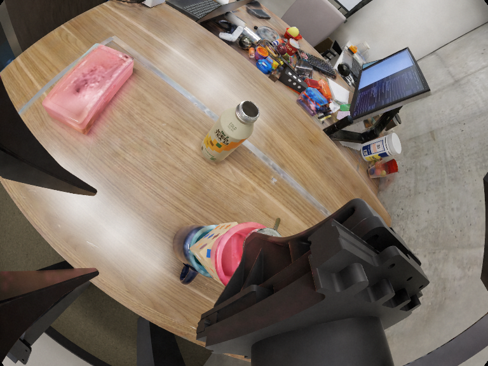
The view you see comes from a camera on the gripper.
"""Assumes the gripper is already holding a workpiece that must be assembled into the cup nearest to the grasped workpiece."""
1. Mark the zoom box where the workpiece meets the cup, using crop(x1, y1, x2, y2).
crop(170, 190, 300, 320)
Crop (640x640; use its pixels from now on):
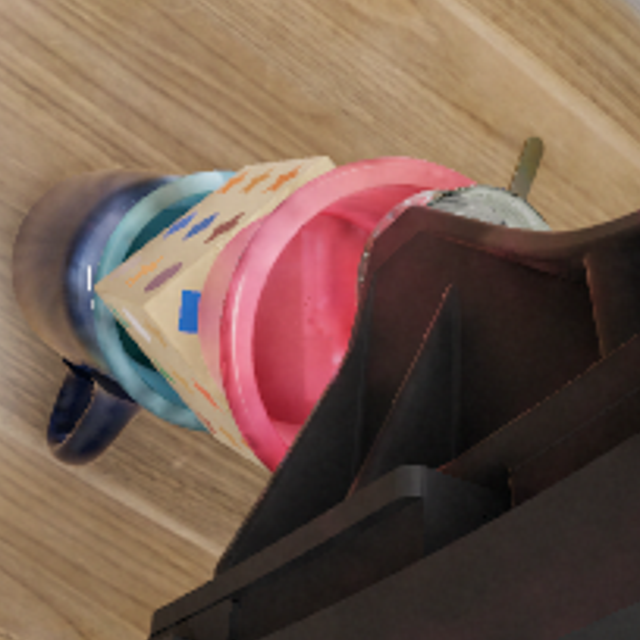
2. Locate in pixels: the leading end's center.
(439,285)
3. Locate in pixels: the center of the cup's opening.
(402,339)
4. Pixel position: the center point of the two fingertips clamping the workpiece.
(409,227)
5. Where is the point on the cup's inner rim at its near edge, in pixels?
(255,316)
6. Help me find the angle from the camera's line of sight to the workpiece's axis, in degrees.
31°
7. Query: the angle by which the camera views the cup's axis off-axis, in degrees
29°
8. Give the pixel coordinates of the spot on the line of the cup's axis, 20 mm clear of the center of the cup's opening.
(457,351)
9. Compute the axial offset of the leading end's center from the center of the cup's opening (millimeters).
4.0 mm
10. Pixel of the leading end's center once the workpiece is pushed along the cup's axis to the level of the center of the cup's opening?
(429,284)
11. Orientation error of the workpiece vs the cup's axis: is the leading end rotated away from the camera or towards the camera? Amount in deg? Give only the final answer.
0°
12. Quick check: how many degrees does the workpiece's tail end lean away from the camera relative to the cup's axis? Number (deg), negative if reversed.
0
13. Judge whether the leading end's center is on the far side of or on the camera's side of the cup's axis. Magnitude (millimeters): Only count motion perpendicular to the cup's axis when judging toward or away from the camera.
Far side, 3.8 mm
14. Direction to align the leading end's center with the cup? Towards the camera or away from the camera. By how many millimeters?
Towards, 3.8 mm
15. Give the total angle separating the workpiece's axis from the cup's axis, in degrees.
0°
